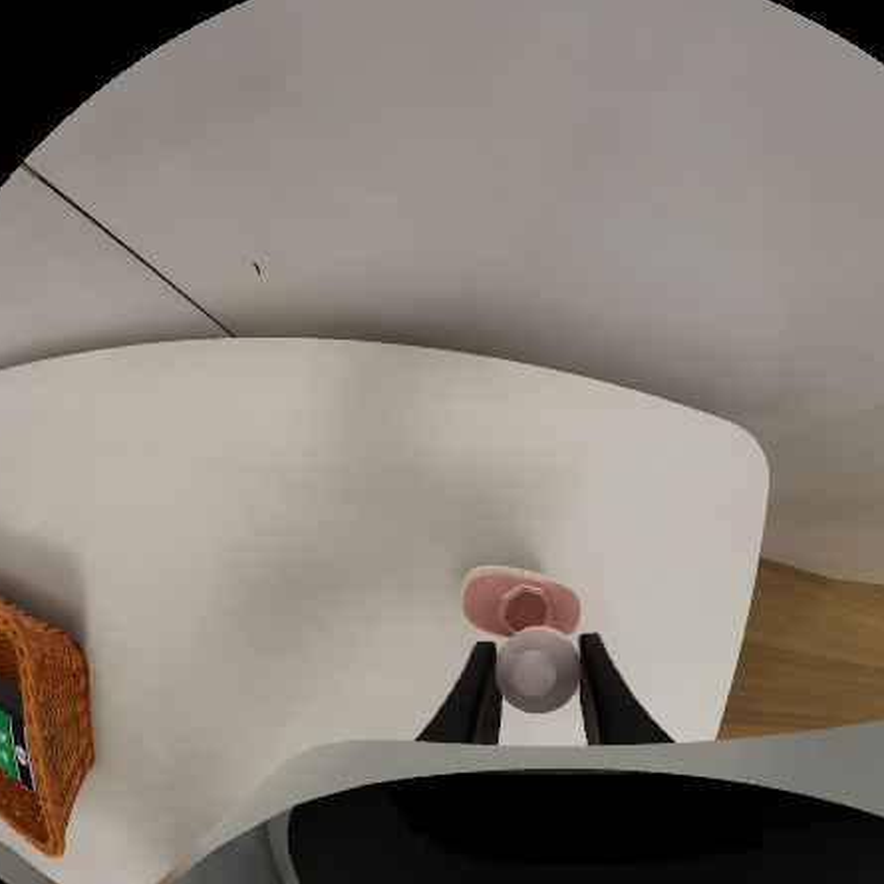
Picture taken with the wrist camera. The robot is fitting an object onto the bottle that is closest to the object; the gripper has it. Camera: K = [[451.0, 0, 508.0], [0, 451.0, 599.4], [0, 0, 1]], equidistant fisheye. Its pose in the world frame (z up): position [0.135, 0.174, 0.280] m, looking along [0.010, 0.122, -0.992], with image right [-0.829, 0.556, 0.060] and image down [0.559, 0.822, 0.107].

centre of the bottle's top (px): [529, 615]
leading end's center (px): [539, 664]
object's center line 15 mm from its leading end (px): [537, 673]
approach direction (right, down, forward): [-0.06, -0.11, 0.99]
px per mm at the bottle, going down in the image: 2.9
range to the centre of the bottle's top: 15.4 cm

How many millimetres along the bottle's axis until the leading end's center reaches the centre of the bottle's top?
Can't tell exactly when looking along the axis: probably 5 to 21 mm. A look from the side would help.
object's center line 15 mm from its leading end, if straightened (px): [546, 677]
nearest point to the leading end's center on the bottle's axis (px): [533, 621]

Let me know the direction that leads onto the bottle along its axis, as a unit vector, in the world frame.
[0.00, 0.00, -1.00]

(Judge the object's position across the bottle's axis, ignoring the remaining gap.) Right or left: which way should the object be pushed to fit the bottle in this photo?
It should be pushed to the left.

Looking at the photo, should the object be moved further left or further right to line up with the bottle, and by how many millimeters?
Further left, 2 mm

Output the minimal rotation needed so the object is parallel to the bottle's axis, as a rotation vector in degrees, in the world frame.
[-9, -6, 0]

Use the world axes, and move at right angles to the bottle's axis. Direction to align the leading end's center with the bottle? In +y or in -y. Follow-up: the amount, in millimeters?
-y, 13 mm

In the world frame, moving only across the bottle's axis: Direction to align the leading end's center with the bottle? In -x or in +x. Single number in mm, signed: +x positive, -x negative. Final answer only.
-6

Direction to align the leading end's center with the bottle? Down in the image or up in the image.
up

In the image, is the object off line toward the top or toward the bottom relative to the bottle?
Toward the bottom

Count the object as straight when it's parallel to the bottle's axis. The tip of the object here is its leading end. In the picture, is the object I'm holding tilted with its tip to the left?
No

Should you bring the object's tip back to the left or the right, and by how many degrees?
The left, 10°
